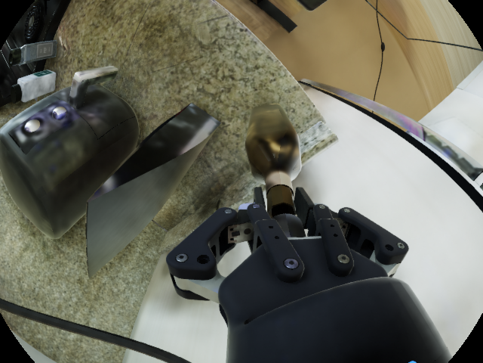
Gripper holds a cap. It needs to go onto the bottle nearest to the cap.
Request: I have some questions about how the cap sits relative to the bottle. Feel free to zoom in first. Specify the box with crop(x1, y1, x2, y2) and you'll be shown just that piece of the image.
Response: crop(240, 170, 340, 270)
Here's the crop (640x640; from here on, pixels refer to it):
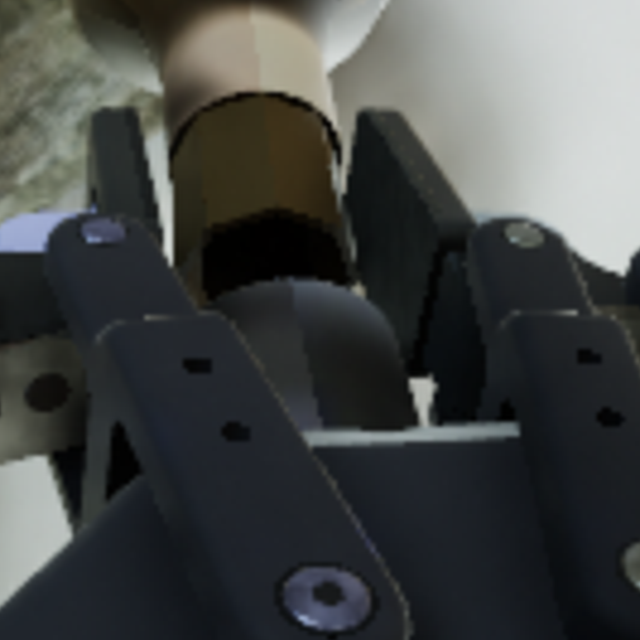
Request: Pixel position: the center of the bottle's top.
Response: (268,279)
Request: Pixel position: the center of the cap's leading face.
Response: (274,364)
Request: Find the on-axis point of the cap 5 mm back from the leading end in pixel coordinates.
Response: (280,394)
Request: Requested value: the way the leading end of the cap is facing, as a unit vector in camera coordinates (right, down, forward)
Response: [0.02, -0.54, 0.84]
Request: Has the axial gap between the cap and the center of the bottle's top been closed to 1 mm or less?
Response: No
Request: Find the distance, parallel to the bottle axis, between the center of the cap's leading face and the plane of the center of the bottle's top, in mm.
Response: 17.0 mm
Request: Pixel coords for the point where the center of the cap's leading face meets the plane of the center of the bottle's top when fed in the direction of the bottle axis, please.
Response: (264,271)
